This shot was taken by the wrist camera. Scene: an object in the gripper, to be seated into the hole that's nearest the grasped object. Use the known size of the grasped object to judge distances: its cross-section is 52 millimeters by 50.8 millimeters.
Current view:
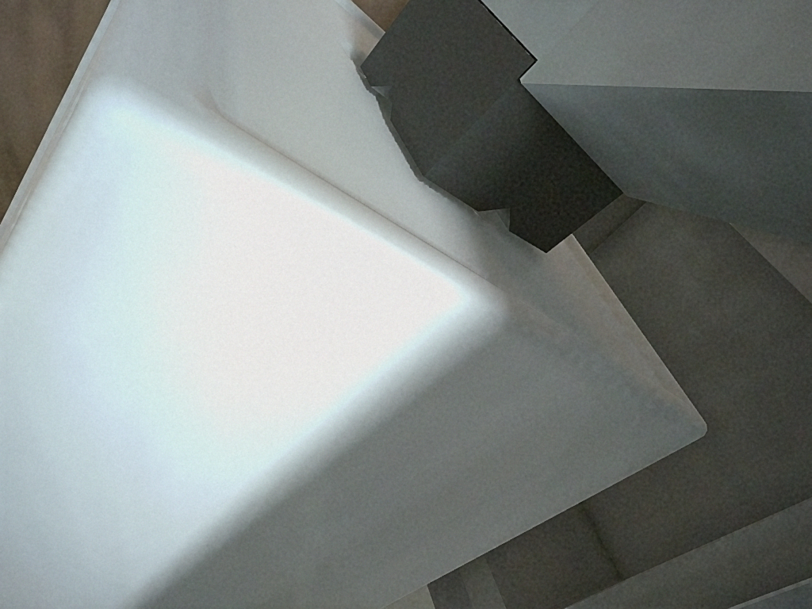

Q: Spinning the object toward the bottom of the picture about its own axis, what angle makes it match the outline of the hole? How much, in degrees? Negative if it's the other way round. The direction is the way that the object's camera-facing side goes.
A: 0

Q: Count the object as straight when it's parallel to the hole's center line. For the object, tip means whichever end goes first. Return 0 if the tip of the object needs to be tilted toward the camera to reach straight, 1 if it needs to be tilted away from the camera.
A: 0

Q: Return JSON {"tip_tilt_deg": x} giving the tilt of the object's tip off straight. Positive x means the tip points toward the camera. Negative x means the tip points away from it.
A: {"tip_tilt_deg": -2}

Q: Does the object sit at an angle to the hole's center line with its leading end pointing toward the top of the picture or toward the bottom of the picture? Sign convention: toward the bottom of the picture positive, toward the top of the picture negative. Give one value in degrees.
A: 13

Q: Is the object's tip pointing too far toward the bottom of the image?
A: Yes

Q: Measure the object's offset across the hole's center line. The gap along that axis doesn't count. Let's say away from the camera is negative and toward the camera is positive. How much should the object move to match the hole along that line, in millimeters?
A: +11.6 mm

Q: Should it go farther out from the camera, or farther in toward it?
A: Farther in toward the camera, 11.6 mm.

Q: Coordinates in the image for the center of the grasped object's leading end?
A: [444, 368]

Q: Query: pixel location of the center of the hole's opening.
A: [557, 363]

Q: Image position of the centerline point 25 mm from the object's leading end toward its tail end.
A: [306, 313]

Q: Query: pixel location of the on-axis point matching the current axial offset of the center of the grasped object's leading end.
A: [507, 359]

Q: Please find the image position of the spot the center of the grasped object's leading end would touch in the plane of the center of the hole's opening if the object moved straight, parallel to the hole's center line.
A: [494, 371]
